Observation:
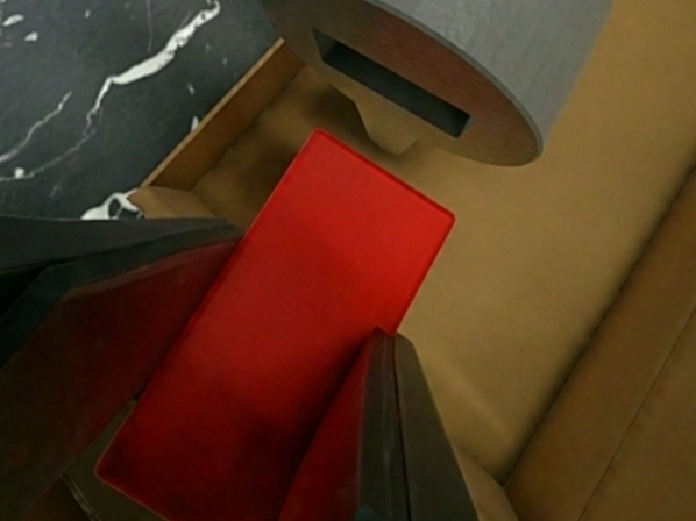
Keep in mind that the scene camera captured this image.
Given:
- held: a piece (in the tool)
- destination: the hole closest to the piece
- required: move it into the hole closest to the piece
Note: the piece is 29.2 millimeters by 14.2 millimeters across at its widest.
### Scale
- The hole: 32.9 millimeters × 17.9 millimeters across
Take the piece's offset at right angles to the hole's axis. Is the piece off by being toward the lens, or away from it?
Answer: Away from the lens, 2 mm.
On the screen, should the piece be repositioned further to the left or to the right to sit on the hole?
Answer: It should be repositioned further to the left.
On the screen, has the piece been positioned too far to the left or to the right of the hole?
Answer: It has been positioned too far to the right.
